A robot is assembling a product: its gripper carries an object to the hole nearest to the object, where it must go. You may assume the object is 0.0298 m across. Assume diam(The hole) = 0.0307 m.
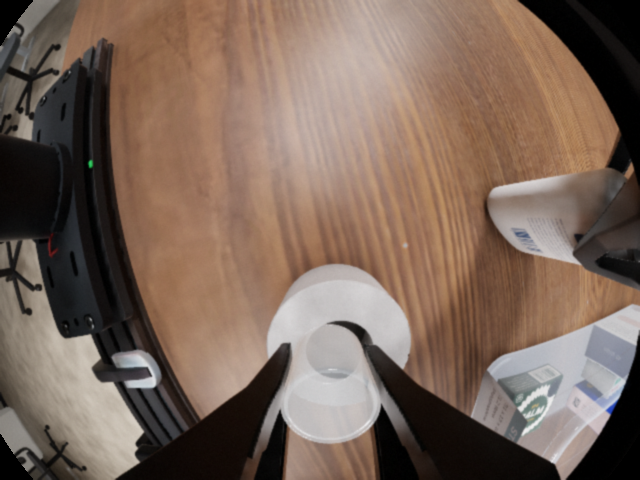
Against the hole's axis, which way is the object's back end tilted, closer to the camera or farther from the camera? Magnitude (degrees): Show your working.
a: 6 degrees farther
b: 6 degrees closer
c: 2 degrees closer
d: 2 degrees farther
Leading end at (328, 355)
30 mm back along its center line: (330, 390)
If it were straight, that would be at (329, 397)
The difference has a component of 6.5 px closer to the camera
At about 2.23 px/mm, that's 6.5 / 2.23 = 2.9 mm
Its back end leans asin(2.9 / 30) = 6° that way, so its leading end points farther from the camera
Answer: b
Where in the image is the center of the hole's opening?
(339, 351)
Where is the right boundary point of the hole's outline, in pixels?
(373, 347)
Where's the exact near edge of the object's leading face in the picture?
(326, 324)
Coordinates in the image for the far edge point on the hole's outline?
(341, 378)
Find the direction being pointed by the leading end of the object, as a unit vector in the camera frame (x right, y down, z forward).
[0.02, 0.03, 1.00]
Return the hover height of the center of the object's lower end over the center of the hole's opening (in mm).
3.7
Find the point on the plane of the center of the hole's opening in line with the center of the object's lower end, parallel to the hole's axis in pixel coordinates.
(328, 351)
